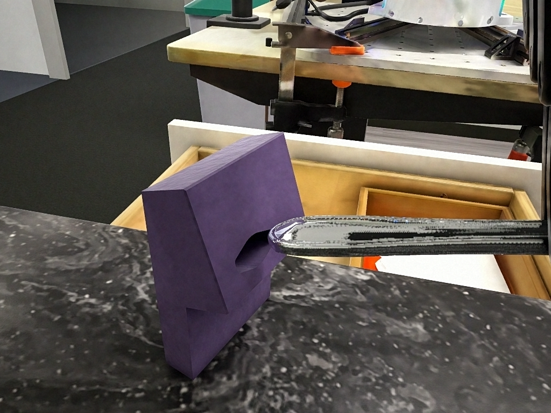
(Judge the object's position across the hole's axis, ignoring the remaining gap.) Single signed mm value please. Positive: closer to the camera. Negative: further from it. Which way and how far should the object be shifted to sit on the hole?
-1.8
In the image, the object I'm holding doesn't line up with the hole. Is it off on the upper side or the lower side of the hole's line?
upper
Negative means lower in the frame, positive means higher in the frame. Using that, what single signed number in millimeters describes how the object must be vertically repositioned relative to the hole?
-5.3 mm
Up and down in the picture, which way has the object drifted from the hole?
Up
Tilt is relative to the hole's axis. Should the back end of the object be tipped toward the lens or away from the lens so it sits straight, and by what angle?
Toward the lens, 8.4°
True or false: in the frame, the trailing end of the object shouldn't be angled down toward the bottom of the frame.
False
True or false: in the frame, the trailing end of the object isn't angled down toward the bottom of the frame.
True
